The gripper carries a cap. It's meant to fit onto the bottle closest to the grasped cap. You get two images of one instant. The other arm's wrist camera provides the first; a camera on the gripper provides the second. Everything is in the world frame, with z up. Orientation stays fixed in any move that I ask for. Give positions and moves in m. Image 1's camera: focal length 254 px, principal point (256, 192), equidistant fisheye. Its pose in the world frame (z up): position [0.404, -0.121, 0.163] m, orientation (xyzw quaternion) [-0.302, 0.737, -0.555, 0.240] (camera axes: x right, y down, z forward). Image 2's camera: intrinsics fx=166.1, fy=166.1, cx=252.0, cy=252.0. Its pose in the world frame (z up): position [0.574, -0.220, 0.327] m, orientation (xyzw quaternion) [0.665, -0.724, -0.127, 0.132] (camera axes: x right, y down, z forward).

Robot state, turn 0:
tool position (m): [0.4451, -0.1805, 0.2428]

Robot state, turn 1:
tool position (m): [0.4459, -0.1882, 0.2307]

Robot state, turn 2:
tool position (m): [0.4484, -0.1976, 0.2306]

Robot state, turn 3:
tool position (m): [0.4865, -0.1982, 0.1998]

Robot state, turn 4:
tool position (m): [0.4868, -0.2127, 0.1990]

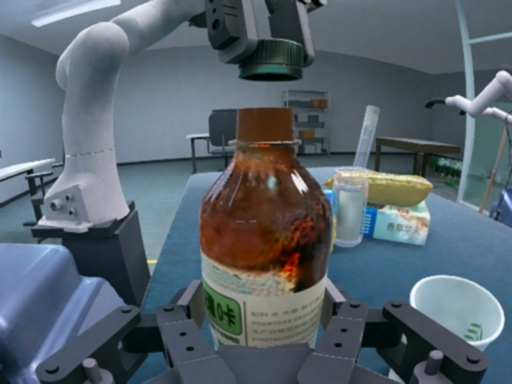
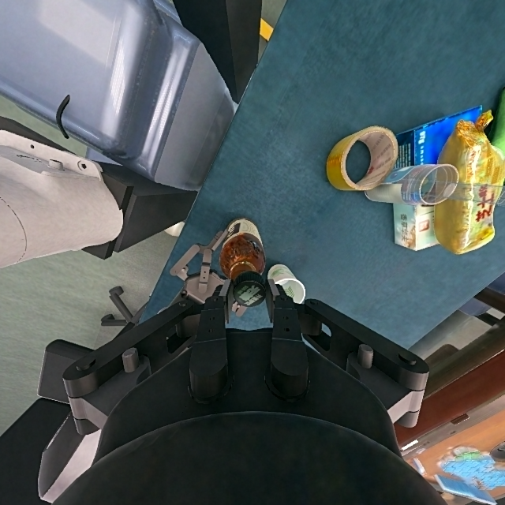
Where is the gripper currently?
[0.4868, -0.2127, 0.1990]
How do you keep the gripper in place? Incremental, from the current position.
[0.0000, 0.0000, 0.0000]
